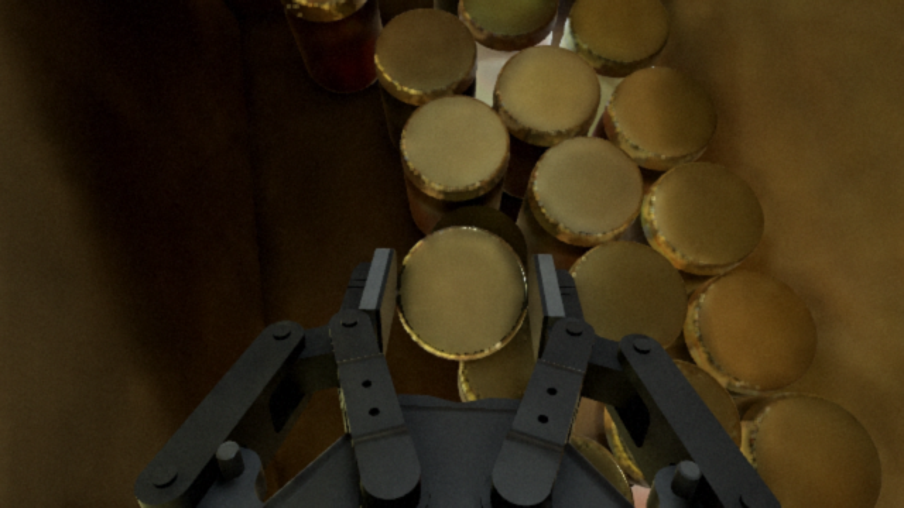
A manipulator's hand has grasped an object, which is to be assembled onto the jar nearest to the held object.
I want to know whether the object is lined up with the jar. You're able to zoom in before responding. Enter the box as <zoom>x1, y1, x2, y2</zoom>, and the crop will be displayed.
<zoom>260, 110, 650, 500</zoom>
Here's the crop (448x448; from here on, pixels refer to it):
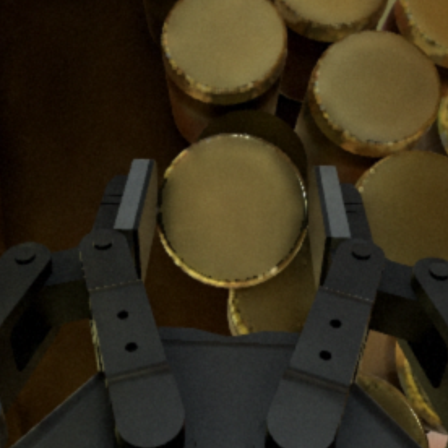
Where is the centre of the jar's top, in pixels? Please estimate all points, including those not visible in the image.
(249, 163)
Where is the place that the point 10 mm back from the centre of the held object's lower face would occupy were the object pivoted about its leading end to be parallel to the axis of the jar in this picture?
(232, 203)
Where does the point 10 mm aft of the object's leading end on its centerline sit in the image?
(232, 208)
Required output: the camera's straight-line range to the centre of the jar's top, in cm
23.3 cm
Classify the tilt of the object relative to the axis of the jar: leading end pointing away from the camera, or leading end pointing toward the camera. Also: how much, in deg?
away, 9°
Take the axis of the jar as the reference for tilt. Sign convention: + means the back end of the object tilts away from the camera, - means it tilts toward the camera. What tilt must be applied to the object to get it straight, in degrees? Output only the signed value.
+9
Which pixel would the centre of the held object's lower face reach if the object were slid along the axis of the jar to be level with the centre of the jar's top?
(231, 220)
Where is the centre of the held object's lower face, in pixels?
(232, 210)
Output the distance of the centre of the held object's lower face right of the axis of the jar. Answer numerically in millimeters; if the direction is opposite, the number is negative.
-4.1
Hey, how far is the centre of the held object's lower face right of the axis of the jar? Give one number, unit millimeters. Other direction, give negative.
-4.1
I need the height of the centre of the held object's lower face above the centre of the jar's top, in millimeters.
14.3 mm
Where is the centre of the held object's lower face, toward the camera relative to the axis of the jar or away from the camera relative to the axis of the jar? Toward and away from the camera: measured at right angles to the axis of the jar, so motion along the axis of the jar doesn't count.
toward
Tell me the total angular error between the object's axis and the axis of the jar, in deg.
9°
